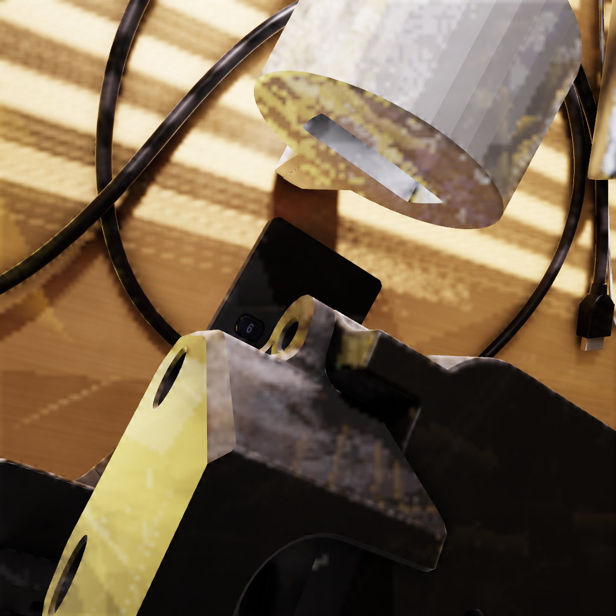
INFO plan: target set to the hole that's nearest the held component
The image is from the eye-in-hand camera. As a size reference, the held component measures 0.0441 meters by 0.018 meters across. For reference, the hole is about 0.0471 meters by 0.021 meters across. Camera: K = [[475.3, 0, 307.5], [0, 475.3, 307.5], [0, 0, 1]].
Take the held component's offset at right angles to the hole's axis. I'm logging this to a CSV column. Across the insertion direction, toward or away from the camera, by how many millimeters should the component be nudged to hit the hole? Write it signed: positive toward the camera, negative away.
17
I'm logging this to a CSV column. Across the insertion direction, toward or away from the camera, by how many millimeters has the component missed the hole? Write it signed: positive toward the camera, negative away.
-17
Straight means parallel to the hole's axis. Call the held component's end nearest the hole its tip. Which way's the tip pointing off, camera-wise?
Away from the camera.
